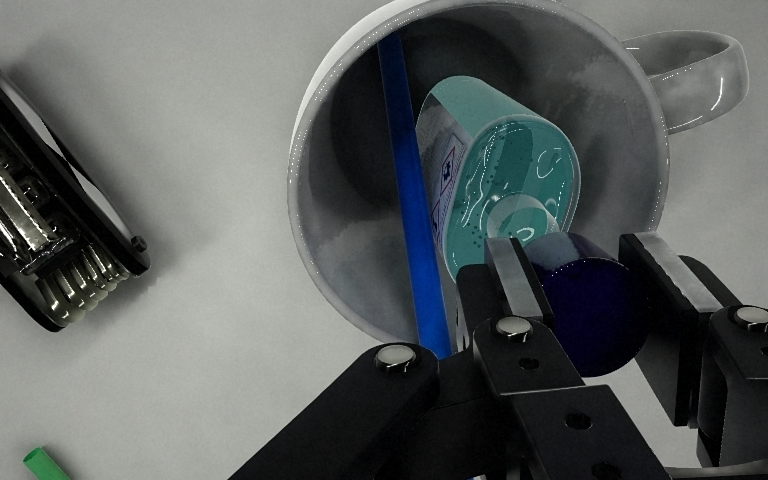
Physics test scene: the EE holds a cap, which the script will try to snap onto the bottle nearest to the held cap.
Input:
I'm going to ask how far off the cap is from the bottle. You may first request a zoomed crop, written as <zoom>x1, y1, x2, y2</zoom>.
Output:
<zoom>400, 90, 660, 350</zoom>
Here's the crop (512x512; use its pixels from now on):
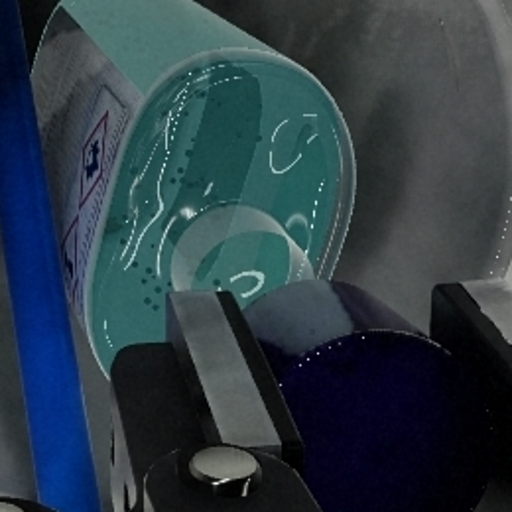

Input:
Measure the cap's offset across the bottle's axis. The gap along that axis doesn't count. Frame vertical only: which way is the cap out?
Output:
Toward the bottom

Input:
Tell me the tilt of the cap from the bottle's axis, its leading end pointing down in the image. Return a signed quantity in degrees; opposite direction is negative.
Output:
7.1

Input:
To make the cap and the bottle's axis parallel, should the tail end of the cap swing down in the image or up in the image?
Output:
down

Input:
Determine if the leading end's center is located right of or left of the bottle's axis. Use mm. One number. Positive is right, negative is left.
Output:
3

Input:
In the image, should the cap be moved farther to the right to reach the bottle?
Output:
No

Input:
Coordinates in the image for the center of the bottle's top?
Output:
x=228, y=265

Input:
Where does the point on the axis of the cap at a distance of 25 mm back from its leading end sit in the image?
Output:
x=370, y=448

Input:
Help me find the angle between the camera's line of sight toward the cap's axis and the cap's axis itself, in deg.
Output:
19.4°

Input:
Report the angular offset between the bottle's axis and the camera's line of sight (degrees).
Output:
22.8°

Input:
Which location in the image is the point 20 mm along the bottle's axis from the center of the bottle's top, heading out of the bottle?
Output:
x=271, y=320

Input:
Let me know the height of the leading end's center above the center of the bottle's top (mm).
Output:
26 mm

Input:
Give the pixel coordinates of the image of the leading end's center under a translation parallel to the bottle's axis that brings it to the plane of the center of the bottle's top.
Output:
x=251, y=299

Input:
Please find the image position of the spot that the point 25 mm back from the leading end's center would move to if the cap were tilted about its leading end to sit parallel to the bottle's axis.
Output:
x=389, y=478
